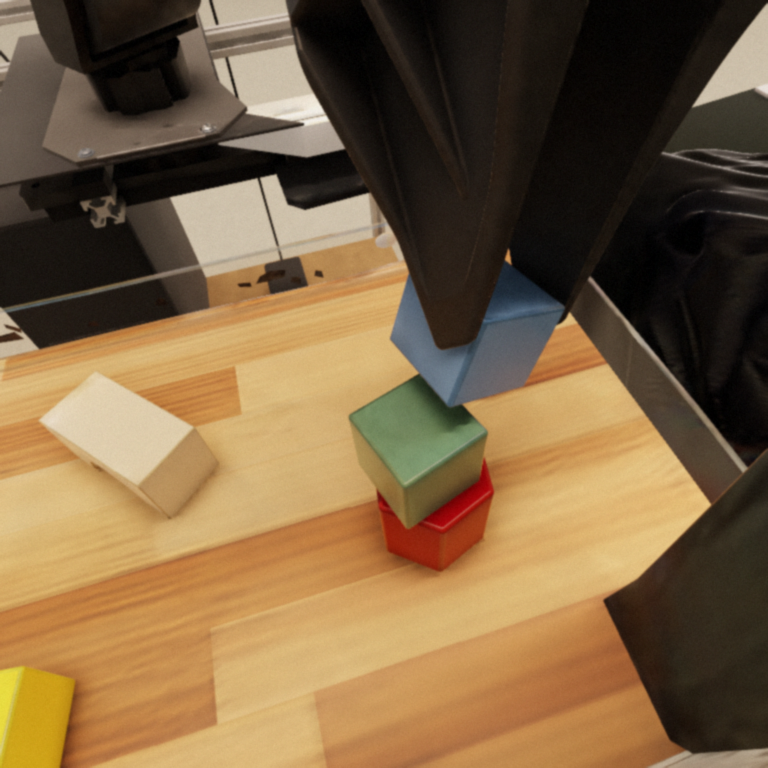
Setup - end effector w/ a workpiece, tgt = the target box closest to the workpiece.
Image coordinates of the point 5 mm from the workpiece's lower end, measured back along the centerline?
(461, 350)
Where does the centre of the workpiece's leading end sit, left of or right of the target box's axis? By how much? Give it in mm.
11 mm right
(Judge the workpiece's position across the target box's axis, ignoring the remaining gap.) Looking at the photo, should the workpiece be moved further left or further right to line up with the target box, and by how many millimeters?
Further left, 11 mm
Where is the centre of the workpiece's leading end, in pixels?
(455, 363)
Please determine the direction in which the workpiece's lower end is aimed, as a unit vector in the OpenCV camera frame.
[-0.22, 0.74, 0.63]
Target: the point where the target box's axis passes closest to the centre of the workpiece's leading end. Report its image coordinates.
(416, 409)
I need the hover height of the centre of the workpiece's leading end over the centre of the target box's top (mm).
7
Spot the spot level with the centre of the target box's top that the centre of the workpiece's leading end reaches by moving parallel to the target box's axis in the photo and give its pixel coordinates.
(454, 377)
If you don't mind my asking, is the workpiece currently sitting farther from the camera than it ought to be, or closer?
farther
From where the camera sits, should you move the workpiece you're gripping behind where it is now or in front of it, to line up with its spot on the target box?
In front
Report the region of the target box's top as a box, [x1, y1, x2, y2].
[345, 366, 490, 488]
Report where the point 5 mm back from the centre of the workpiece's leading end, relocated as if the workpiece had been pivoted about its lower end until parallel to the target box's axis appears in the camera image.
(456, 352)
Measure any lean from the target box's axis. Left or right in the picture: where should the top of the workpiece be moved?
Left
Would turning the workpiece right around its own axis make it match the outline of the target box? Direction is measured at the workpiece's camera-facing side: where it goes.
Yes
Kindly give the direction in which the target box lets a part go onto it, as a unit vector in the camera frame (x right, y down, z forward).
[0.07, 0.61, 0.79]
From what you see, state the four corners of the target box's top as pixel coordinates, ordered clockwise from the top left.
(345, 414), (427, 366), (490, 431), (404, 488)
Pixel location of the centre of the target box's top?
(416, 422)
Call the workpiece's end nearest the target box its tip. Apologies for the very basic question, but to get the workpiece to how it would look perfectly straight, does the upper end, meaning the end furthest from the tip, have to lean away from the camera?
No
